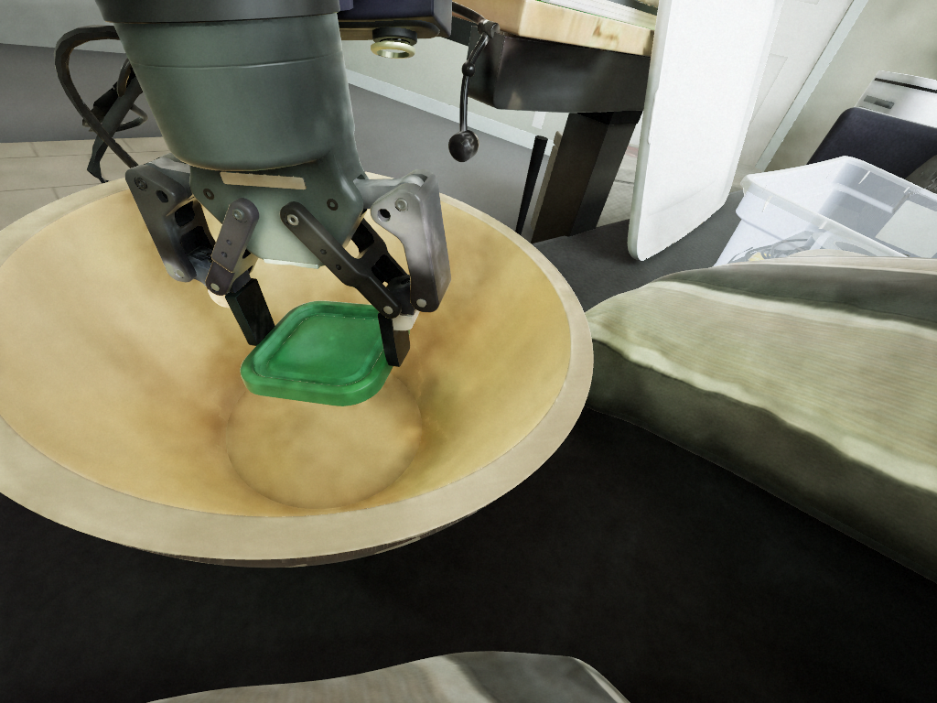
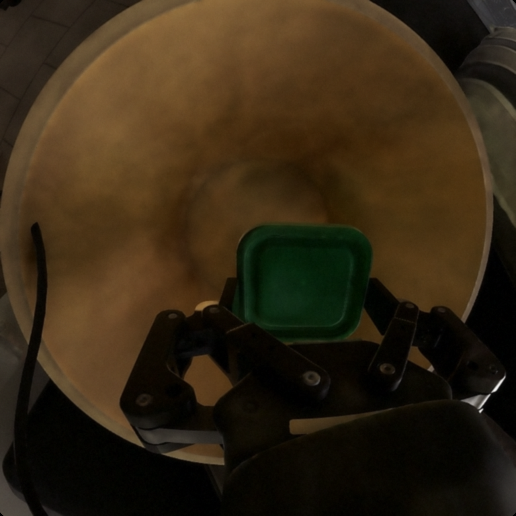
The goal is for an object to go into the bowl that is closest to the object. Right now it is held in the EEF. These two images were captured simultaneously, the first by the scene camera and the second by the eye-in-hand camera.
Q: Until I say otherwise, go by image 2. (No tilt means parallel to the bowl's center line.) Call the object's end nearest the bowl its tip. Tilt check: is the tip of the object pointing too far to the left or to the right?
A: right
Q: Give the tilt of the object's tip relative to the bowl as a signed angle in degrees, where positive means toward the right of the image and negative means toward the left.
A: +13°
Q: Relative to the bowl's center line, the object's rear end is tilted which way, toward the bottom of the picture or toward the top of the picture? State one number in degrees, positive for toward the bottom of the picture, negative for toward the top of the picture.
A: 2
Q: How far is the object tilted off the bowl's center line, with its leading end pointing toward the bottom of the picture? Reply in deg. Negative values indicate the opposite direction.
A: -2
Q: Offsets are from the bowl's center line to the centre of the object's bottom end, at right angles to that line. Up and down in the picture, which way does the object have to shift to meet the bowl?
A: Up
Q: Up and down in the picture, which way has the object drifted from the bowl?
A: Down
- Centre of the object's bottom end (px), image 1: [332, 352]
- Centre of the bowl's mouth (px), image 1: [333, 351]
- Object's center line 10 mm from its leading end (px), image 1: [327, 339]
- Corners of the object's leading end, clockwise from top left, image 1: [303, 308], [418, 319], [370, 411], [230, 391]
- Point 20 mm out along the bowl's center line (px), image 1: [332, 327]
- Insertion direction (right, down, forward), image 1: [-0.18, 0.75, 0.64]
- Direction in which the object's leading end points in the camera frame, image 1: [0.05, 0.76, 0.64]
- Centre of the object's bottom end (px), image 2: [302, 285]
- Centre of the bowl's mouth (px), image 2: [290, 261]
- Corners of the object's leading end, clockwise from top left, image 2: [236, 220], [372, 225], [352, 335], [239, 334]
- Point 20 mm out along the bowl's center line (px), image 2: [300, 272]
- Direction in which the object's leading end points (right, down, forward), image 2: [0.06, -0.33, 0.94]
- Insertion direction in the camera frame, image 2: [-0.17, -0.29, 0.94]
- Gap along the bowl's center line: 11.1 mm
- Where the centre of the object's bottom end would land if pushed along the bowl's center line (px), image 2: [297, 278]
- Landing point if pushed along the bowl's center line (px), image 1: [332, 365]
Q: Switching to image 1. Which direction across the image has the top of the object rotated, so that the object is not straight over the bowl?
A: Left
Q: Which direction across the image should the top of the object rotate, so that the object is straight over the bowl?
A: Right
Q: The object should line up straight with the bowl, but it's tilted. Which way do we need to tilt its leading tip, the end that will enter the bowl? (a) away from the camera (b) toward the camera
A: a
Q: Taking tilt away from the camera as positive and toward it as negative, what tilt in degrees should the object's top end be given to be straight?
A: -4°
